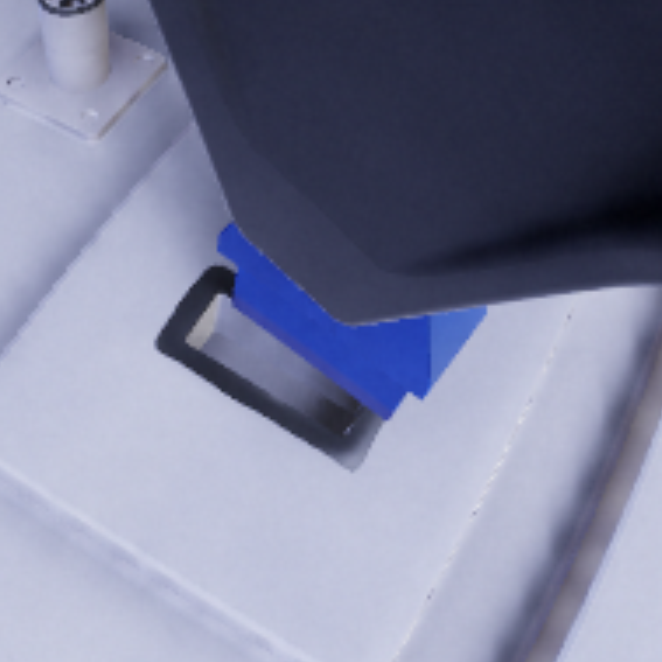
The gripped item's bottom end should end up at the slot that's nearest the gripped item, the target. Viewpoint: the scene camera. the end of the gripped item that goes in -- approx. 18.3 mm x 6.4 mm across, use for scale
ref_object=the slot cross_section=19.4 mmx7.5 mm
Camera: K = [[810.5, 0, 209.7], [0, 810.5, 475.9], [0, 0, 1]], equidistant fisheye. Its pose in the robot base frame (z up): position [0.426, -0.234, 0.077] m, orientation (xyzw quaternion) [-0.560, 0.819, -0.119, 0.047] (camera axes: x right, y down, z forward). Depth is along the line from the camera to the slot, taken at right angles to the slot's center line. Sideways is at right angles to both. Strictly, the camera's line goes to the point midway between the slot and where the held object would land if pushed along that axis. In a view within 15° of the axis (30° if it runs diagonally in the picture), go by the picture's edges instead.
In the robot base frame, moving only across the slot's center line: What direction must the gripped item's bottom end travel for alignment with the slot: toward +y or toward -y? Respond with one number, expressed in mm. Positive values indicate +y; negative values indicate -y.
3
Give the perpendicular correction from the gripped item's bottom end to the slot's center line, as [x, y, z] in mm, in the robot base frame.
[2.0, 2.8, 0.0]
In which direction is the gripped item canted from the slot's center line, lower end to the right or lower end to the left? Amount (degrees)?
1° right
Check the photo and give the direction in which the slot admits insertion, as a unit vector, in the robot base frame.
[0.00, 0.00, -1.00]
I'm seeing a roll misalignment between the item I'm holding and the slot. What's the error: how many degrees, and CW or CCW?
7° CW
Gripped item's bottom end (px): (328, 339)
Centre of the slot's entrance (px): (281, 361)
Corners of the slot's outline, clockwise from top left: (220, 286), (378, 383), (344, 441), (181, 340)
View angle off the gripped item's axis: 30°
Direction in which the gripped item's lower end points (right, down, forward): [-0.05, 0.30, 0.95]
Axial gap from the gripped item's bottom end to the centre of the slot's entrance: 8 mm
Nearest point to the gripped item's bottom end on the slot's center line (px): (292, 330)
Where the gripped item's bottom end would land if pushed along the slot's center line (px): (313, 369)
